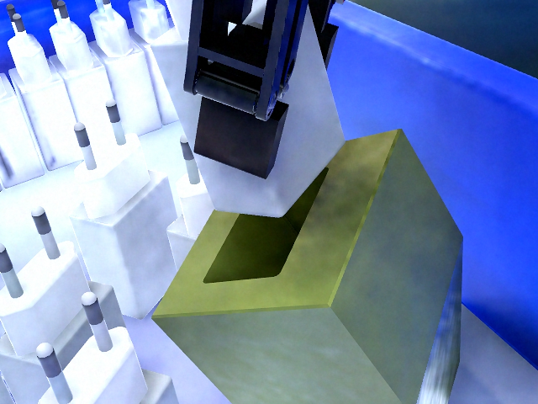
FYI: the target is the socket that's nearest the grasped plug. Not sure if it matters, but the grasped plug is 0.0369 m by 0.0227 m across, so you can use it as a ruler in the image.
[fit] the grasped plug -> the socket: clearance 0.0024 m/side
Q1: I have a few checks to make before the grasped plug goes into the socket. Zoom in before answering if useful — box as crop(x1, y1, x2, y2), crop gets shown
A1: crop(150, 90, 460, 400)
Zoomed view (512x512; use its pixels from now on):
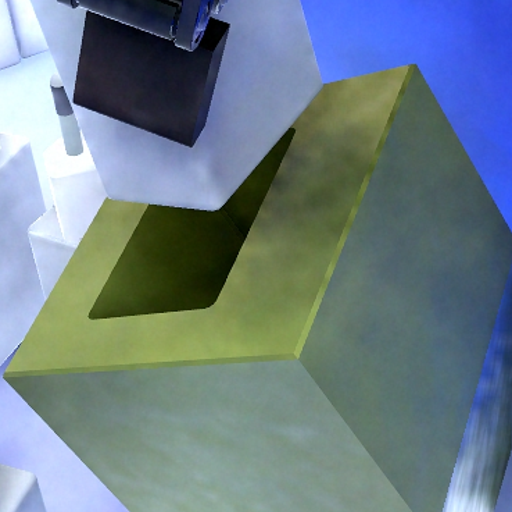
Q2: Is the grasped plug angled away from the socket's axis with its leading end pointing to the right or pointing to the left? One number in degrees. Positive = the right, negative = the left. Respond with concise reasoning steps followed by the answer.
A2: Leading end at (218, 143)
10 mm back along its center line: (202, 91)
If it were straight, that would be at (187, 98)
The difference has a component of 15.5 px to the right
At about 6.14 px/mm, that's 15.5 / 6.14 = 2.5 mm
Its tail end leans asin(2.5 / 10) = 14° that way, so its leading end points to the left
=> -14
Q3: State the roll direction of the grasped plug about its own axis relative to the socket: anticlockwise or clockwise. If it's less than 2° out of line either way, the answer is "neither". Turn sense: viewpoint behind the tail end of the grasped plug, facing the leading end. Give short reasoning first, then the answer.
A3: Across its leading end, its midline runs from (165, 139) to (276, 147)
Matched to the socket, that would run from (161, 142) to (279, 143)
So it's rolled about 6° clockwise
=> Clockwise
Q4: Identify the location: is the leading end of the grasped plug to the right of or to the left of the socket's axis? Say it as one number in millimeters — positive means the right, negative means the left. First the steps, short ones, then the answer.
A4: Leading end at (218, 143), socket at (193, 221)
Gap along the axis ≈ 9.3 mm
Pushed straight in, it lands at (246, 182)
Its miss has a component of 65.6 px to the right
Scale that way ≈ 5.86 px/mm
Offset = 65.6 / 5.86 = 11.2 mm
=> +11.2
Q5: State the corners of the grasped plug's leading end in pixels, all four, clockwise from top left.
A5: (218, 83), (327, 87), (219, 214), (104, 201)
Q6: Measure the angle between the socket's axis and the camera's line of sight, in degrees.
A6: 59°
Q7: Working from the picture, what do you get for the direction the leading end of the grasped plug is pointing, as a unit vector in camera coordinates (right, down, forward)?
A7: [0.28, 0.81, 0.51]
